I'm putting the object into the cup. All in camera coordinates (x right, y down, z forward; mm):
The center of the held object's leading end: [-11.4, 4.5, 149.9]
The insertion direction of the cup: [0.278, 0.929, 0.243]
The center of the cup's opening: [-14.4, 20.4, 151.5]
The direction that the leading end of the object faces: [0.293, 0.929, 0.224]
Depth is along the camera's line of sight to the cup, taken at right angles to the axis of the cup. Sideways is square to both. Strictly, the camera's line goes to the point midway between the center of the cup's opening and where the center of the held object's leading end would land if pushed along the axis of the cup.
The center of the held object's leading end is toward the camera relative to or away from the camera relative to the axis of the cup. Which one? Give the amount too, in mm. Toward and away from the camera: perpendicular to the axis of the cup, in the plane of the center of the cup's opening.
Away, 1.1 mm

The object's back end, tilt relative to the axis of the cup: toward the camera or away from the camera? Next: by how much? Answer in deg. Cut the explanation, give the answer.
Away, 1 deg

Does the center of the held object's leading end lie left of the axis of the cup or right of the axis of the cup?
Right

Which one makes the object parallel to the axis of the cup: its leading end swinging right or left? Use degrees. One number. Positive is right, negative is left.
-1
